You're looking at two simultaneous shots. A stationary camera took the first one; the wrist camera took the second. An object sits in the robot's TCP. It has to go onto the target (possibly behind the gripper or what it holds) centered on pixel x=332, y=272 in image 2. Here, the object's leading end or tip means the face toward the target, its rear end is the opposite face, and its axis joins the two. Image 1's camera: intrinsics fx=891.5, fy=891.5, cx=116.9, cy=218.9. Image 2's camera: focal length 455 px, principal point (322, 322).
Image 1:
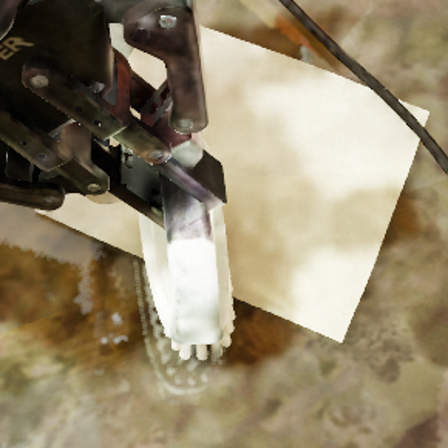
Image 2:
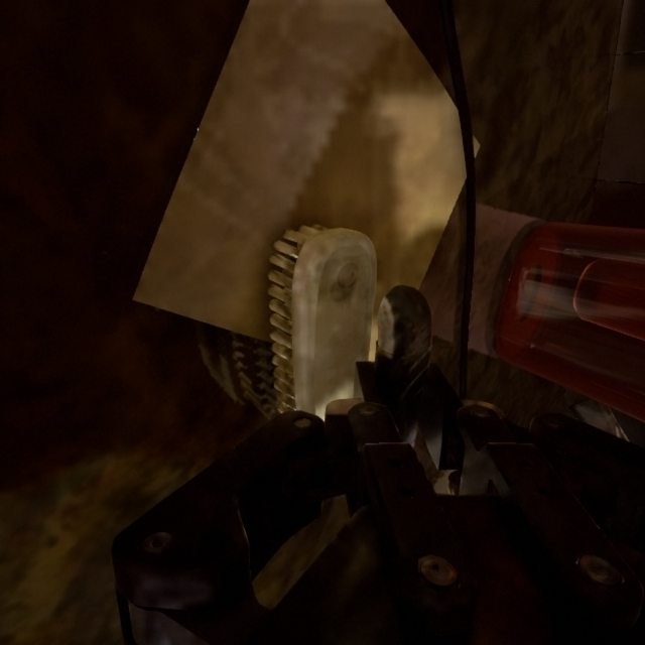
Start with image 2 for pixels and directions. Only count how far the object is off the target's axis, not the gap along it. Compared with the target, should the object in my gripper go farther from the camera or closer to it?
It should go farther from the camera.
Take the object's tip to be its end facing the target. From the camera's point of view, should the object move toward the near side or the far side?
Toward the far side.
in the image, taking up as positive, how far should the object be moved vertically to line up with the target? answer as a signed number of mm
+32.8 mm
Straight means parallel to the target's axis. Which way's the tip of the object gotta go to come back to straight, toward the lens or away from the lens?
Toward
